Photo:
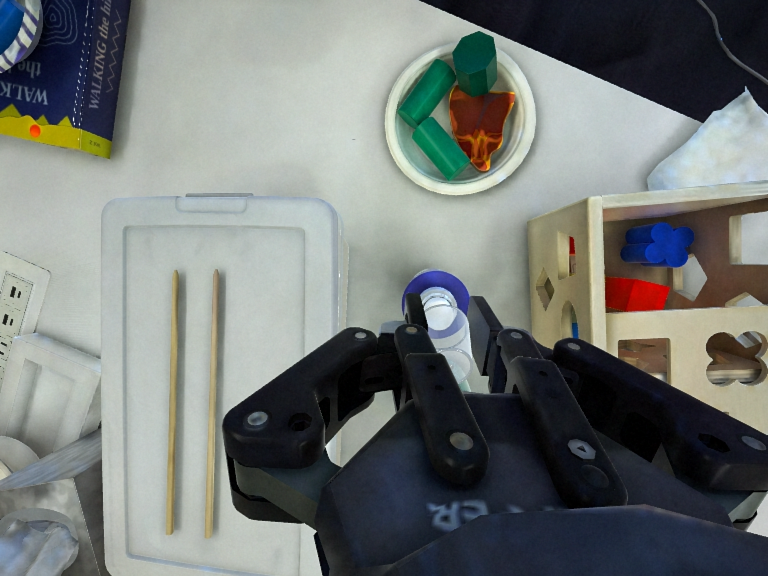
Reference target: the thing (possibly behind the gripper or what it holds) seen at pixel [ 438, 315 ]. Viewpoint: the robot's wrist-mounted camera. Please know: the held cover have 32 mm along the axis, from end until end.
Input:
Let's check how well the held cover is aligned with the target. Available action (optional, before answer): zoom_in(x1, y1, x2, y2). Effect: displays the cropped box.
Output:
zoom_in(400, 260, 510, 370)
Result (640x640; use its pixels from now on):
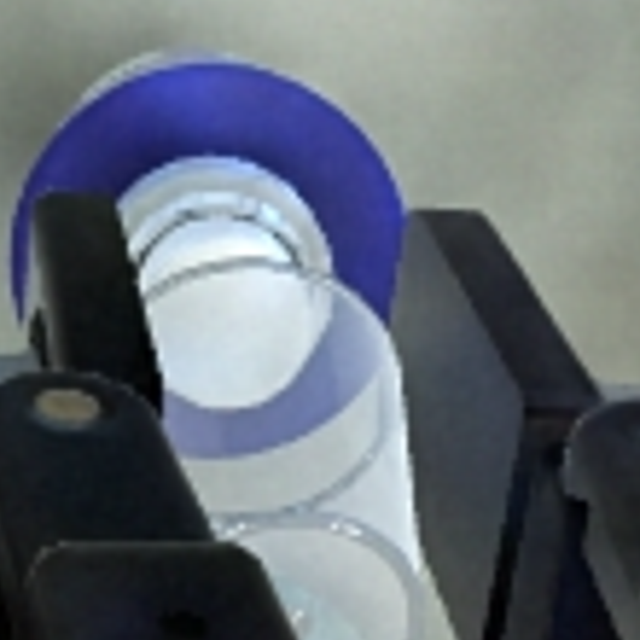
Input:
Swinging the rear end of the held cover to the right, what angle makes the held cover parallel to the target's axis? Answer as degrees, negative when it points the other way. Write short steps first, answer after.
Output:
Leading end at (243, 392)
30 mm back along its center line: (288, 613)
If it were straight, that would be at (265, 471)
The difference has a component of 27.3 px to the right
At about 14.5 px/mm, that's 27.3 / 14.5 = 1.9 mm
Its rear end leans asin(1.9 / 30) = 4° that way, so its leading end points to the left
Answer: -4
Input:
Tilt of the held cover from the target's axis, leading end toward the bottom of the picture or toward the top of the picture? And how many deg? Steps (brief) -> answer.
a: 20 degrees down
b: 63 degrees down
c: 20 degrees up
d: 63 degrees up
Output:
Leading end at (243, 392)
30 mm back along its center line: (288, 613)
If it were straight, that would be at (265, 471)
The difference has a component of 147.6 px toward the bottom of the picture
At about 14.07 px/mm, that's 147.6 / 14.07 = 10.5 mm
Its rear end leans asin(10.5 / 30) = 20° that way, so its leading end points toward the top of the picture
Answer: c
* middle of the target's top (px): (226, 324)
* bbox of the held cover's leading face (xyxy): [89, 255, 399, 520]
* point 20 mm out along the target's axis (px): (235, 357)
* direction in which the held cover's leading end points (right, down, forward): [0.04, -0.42, 0.91]
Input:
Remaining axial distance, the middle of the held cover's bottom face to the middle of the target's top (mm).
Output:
Can't tell exactly when looking along the axis: about 29 to 51 mm. A side view would settle it.
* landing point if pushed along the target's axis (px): (225, 328)
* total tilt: 21 degrees
